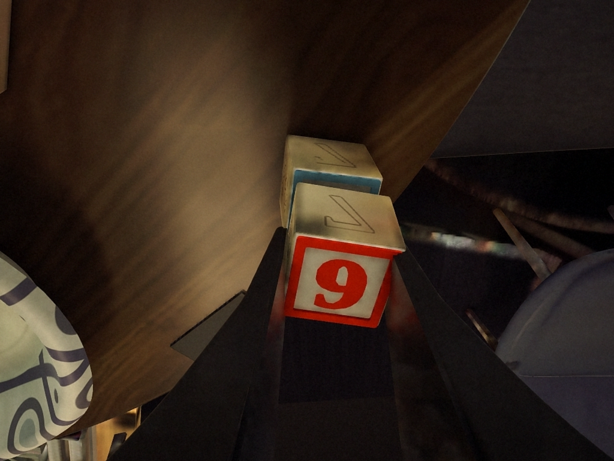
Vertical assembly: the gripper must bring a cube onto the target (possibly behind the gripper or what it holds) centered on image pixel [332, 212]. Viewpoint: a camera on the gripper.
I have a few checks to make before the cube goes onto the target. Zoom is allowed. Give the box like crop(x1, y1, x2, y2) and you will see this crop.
crop(230, 150, 450, 370)
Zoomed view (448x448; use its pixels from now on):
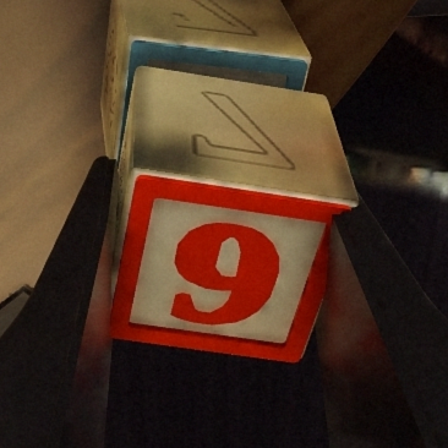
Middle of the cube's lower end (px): (213, 158)
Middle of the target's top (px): (208, 126)
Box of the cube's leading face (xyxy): [109, 62, 328, 242]
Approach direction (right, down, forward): [-0.07, -0.57, 0.82]
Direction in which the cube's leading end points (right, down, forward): [0.02, -0.57, 0.82]
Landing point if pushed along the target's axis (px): (209, 139)
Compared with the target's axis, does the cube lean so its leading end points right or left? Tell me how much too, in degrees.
Right, 5.0°
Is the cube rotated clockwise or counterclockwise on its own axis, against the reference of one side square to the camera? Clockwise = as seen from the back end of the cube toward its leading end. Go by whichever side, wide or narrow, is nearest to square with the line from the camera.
Clockwise
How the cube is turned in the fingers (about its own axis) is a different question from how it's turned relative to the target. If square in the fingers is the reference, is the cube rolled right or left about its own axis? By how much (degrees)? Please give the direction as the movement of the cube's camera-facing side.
Right, 10.0°
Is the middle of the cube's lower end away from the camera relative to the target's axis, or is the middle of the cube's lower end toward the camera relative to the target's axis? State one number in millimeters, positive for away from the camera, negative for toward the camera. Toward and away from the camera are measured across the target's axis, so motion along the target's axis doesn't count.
3
